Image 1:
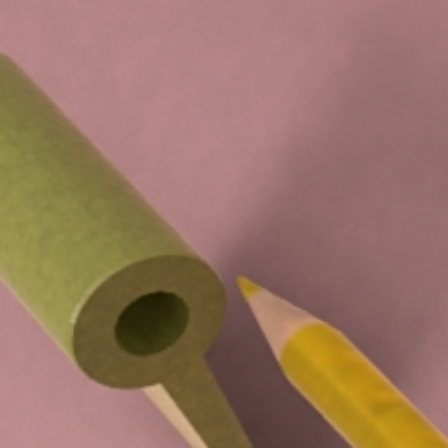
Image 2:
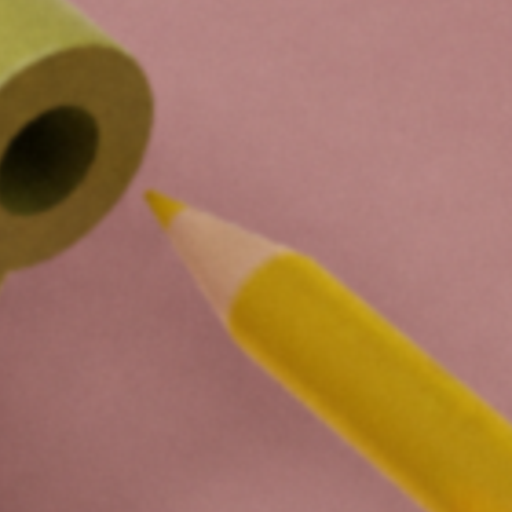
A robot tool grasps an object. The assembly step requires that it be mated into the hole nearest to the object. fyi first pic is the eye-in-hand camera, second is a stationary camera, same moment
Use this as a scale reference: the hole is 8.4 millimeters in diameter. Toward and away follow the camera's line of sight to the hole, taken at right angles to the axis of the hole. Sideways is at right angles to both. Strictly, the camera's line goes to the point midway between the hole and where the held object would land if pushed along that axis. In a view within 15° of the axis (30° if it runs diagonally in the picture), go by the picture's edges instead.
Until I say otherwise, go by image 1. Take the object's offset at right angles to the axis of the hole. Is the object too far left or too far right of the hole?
right
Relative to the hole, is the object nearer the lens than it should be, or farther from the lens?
Farther
